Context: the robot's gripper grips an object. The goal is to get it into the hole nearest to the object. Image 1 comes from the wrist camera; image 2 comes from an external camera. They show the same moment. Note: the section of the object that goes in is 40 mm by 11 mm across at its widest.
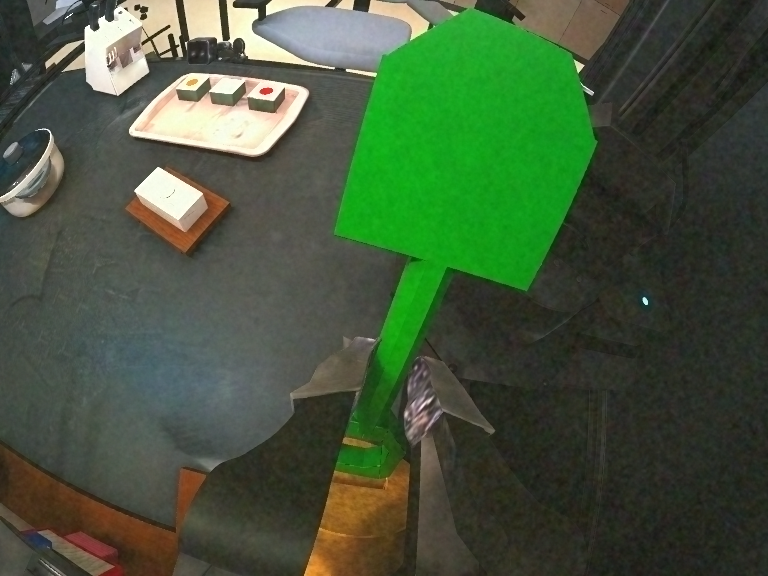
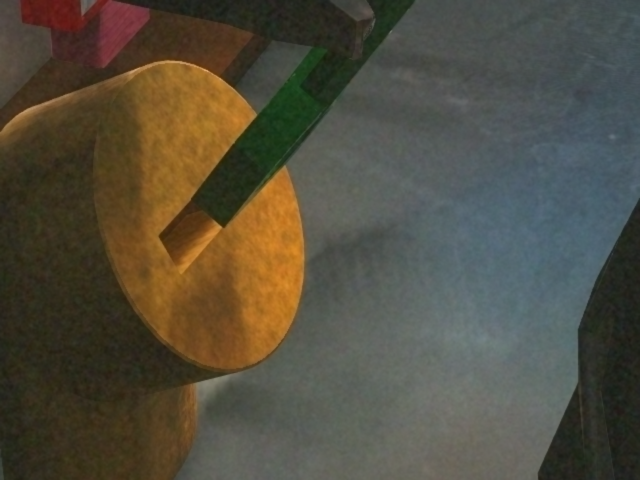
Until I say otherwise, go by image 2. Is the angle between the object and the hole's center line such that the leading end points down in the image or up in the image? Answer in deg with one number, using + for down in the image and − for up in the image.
23.9
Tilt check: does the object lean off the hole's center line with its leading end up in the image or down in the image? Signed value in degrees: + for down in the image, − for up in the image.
23.9
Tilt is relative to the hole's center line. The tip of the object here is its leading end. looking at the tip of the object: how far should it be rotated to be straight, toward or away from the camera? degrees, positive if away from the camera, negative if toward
-12.5°
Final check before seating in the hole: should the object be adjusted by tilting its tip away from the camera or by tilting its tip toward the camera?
It should be adjusted by tilting its tip 12.5° toward the camera.
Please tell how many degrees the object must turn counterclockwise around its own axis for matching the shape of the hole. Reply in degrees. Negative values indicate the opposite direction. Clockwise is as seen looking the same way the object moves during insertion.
1.1
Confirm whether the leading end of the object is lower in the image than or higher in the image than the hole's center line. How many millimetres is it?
Higher, 5.4 mm
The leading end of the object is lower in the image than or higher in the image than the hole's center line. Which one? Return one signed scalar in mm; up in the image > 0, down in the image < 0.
5.4
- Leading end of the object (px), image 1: (346, 463)
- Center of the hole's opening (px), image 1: (348, 477)
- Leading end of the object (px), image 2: (238, 182)
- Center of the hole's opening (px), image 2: (206, 214)
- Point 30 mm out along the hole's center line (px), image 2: (296, 186)
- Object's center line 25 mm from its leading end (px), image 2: (283, 125)
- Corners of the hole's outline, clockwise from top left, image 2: (230, 157), (251, 194), (180, 275), (158, 235)
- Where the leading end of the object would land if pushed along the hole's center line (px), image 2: (202, 194)
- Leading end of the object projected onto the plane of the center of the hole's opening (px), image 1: (342, 482)
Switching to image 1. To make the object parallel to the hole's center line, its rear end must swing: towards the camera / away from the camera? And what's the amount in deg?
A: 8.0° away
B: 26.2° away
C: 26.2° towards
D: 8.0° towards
B
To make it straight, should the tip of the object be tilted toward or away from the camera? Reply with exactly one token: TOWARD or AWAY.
TOWARD
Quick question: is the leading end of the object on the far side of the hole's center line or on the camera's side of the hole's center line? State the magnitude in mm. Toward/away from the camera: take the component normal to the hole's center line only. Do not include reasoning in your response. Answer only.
Camera's side, 5.0 mm
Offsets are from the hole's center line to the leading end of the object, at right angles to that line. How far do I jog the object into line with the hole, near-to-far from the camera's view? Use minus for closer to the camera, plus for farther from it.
+5.0 mm
